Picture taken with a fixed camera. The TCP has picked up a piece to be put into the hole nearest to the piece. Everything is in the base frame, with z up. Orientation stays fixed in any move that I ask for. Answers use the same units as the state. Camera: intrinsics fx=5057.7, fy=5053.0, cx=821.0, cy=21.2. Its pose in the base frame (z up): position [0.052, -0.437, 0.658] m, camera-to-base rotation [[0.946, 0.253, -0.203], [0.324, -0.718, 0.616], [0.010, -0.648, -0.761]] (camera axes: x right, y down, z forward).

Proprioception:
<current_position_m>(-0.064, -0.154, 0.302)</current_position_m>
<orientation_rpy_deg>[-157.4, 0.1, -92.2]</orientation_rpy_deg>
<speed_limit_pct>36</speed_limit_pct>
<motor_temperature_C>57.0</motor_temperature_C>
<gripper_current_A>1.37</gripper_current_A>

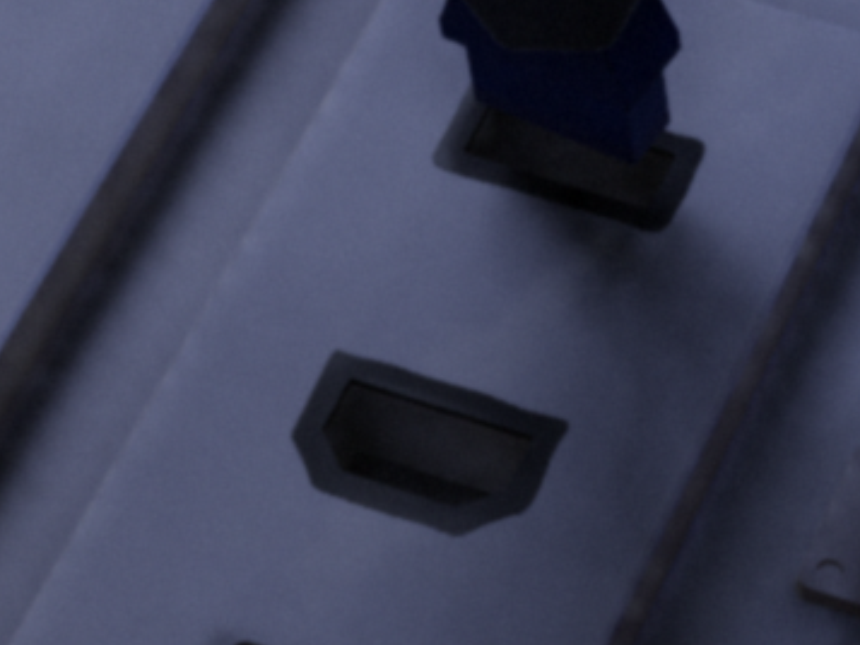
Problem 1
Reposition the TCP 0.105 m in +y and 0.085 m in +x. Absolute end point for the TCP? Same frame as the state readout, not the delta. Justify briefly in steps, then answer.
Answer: Now at (-0.064, -0.154, 0.302)
Move by (0.085, 0.105, 0.000)
x: -0.064 + 0.085 = 0.021
y: -0.154 + 0.105 = -0.049
z: 0.302 + 0.000 = 0.302
Final answer: (0.021, -0.049, 0.302)
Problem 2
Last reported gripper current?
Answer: 1.37 A
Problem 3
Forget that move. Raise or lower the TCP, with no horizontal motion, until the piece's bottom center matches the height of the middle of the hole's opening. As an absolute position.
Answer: (-0.064, -0.154, 0.295)
